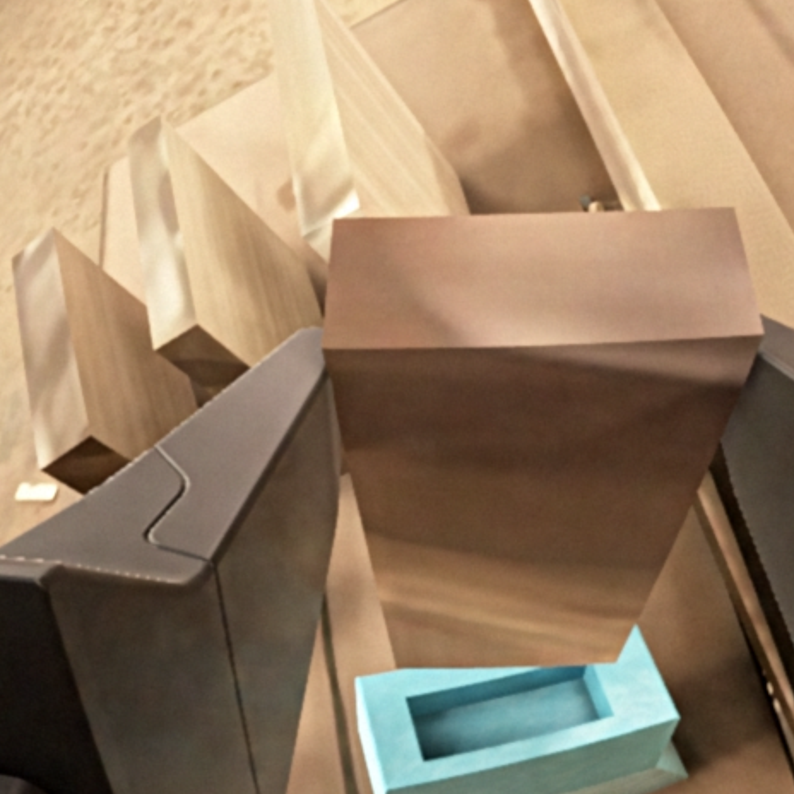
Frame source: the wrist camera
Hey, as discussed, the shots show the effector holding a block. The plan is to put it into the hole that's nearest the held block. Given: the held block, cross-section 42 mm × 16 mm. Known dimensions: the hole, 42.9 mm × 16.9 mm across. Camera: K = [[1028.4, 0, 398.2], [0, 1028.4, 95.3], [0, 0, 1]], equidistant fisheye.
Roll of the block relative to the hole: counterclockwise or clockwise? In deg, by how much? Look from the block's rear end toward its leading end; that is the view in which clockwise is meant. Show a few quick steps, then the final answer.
Across its leading end, its midline runs from (397,630) to (613,625)
Matched to the hole, that would run from (400,656) to (608,600)
So it's rolled about 15° clockwise
Answer: 15° clockwise
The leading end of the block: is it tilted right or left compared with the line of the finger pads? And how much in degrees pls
2° right
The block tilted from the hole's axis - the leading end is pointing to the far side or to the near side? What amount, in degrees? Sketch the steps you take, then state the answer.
Leading end at (505,629)
50 mm back along its center line: (516,537)
If it were straight, that would be at (529,468)
The difference has a component of 63.2 px to the near side
At about 4.9 px/mm, that's 63.2 / 4.9 = 12.9 mm
Its rear end leans asin(12.9 / 50) = 15° that way, so its leading end points to the far side
Answer: 15° to the far side
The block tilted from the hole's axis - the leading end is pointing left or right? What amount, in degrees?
0°
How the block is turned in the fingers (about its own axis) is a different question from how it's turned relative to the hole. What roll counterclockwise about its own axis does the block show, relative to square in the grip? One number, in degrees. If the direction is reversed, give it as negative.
-2
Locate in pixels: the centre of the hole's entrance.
(510,708)
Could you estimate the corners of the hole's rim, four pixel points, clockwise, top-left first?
(404,697), (589,655), (614,715), (423,762)
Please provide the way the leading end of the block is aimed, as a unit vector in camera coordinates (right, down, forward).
[0.06, 0.72, 0.69]
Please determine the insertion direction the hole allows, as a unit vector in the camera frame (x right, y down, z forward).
[0.00, 0.88, 0.48]
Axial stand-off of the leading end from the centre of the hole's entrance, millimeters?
33.3 mm
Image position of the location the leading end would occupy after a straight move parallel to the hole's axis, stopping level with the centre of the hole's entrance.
(493,705)
